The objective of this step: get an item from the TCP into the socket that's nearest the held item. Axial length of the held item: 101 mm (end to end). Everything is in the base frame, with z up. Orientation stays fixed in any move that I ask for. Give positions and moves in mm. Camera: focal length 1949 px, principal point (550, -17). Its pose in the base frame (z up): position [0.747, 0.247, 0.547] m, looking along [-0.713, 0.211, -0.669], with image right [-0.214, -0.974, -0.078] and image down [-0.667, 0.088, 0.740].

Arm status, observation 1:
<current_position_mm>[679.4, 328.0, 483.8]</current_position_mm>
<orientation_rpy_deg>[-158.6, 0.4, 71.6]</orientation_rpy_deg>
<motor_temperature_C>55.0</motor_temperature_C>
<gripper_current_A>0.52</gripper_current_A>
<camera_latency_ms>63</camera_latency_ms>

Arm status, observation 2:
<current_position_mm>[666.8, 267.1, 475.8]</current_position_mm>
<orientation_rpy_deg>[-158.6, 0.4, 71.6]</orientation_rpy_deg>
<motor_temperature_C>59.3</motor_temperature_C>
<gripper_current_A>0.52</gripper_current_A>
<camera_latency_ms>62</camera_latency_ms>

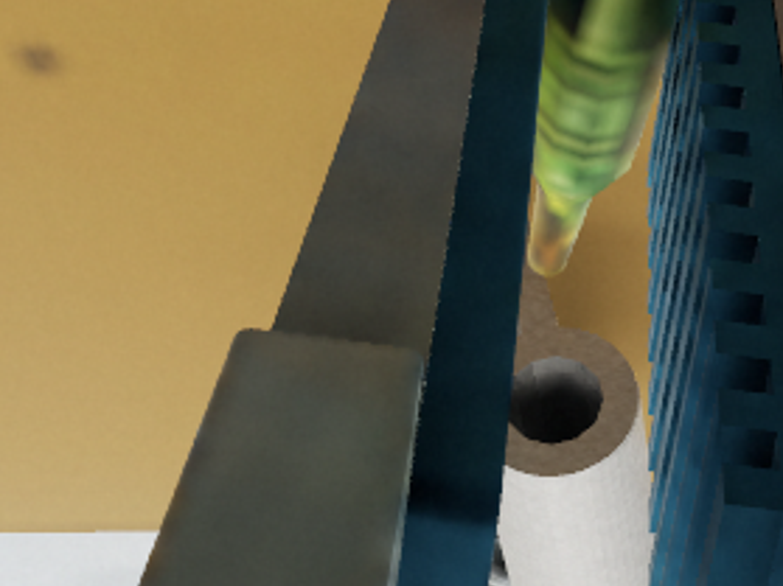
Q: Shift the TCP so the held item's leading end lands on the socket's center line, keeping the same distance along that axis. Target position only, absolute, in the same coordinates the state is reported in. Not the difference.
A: [667.1, 269.9, 471.2]

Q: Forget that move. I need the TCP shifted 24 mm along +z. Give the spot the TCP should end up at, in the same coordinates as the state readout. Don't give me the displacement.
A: [666.8, 267.1, 499.8]

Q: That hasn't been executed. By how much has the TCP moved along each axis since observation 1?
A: [-12.6, -60.9, -8.0]
